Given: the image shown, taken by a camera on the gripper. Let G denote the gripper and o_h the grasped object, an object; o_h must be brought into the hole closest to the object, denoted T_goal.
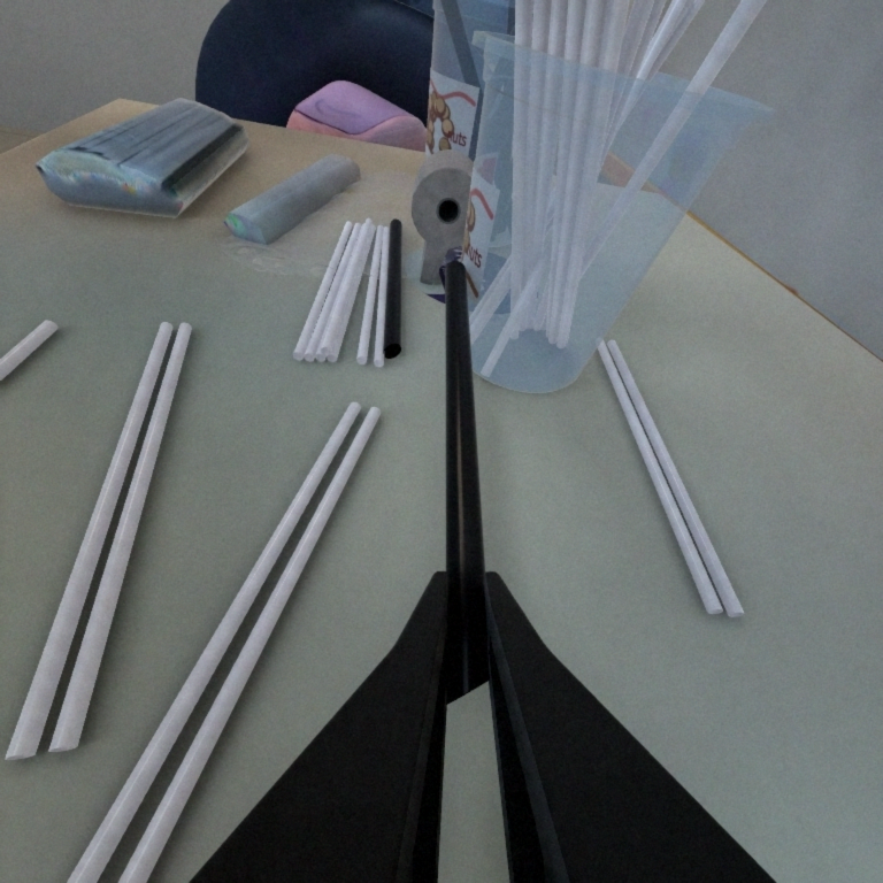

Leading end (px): (455, 271)
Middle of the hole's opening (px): (448, 211)
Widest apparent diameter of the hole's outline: 22 px
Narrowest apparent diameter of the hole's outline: 20 px
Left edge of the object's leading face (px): (445, 271)
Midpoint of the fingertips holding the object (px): (466, 588)
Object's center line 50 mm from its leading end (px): (457, 323)
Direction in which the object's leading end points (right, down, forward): [0.01, -0.77, 0.64]
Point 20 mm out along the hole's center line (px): (448, 221)
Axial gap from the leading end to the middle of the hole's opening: 93.3 mm
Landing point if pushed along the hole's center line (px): (453, 210)

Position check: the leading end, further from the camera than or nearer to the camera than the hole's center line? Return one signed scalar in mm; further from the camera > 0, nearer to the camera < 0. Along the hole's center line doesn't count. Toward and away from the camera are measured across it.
-0.2

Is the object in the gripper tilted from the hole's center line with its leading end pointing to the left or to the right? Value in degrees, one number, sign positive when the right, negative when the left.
+0.2

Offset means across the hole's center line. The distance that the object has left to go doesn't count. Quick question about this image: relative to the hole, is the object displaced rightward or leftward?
It's displaced rightward.

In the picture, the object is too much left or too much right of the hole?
Too much right

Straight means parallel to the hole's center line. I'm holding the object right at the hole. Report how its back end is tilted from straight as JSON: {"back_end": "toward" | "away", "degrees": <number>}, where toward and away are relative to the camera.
{"back_end": "away", "degrees": 2.4}

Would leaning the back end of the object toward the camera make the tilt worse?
No
